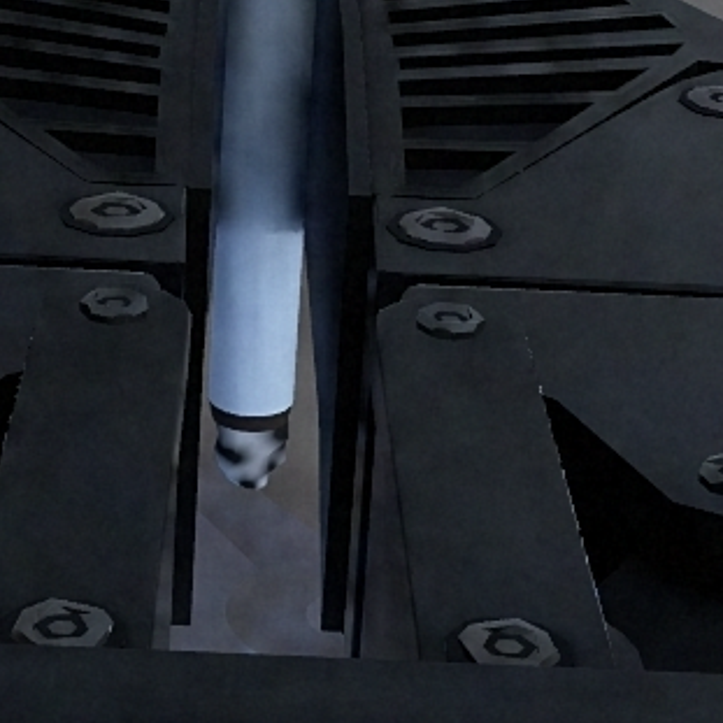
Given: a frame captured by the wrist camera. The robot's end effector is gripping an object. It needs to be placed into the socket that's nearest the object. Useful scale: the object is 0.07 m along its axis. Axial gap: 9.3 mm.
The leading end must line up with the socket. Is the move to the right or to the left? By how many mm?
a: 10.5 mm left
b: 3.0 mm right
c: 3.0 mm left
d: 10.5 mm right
d
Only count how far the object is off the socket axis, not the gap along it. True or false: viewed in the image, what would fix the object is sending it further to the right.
True
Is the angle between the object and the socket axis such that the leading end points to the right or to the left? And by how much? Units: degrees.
0 degrees
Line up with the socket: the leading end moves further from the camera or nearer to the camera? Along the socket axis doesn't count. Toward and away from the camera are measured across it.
Nearer
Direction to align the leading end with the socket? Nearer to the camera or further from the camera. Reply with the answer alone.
Nearer
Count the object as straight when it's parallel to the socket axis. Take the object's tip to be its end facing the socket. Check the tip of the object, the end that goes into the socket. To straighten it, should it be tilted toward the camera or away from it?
Toward the camera
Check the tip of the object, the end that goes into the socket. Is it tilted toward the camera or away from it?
Away from it
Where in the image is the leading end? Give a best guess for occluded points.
(246, 483)
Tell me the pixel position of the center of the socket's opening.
(372, 616)
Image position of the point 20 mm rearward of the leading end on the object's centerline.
(259, 246)
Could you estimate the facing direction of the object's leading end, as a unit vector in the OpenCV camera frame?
[-0.05, 0.95, 0.31]
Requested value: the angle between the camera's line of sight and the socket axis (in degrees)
64
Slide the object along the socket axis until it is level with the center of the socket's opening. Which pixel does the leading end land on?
(240, 591)
